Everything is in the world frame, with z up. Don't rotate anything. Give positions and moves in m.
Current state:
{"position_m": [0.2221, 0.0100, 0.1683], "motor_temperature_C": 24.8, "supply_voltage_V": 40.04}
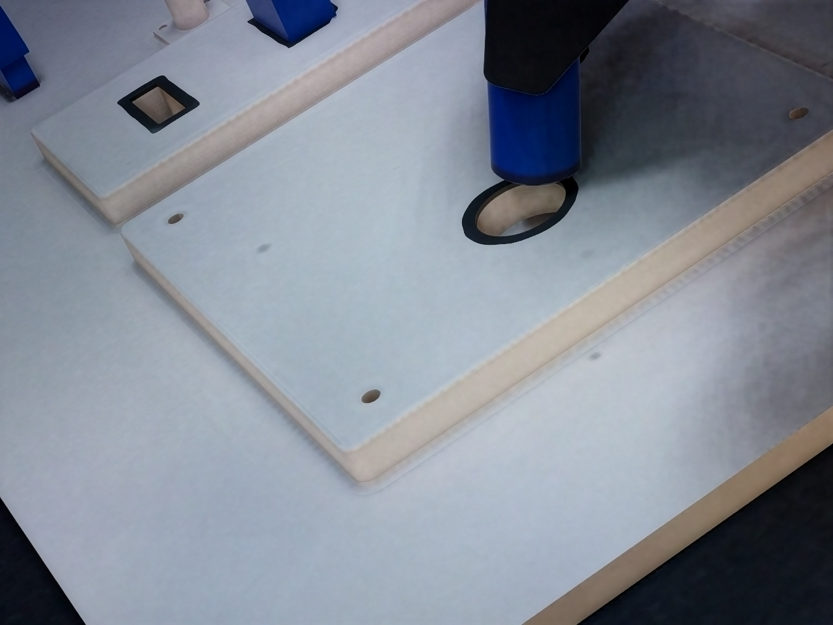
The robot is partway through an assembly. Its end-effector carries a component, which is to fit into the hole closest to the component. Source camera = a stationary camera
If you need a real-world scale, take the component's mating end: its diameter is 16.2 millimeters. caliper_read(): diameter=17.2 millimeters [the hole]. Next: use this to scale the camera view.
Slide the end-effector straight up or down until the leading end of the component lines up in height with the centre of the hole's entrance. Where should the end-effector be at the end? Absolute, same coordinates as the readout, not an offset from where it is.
[0.2221, 0.0100, 0.1638]
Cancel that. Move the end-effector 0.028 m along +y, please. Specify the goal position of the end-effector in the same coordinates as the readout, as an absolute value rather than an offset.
[0.2221, 0.0380, 0.1683]
